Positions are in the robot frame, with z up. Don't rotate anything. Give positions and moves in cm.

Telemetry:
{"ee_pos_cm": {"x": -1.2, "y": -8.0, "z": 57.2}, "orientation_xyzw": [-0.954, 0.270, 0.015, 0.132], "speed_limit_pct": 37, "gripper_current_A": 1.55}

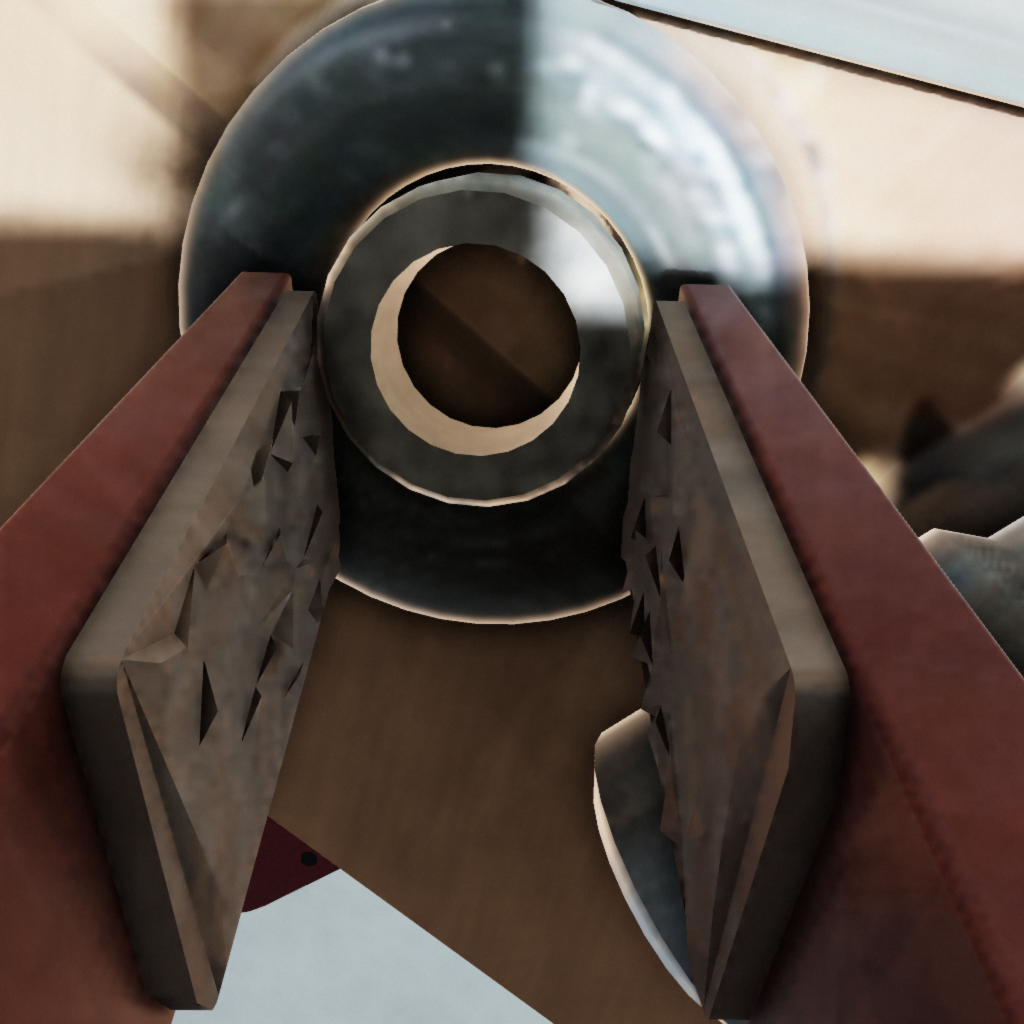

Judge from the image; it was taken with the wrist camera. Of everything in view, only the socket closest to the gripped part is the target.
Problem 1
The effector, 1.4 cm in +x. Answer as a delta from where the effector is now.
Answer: {"x": 1.4, "y": 0.0, "z": 0.0}
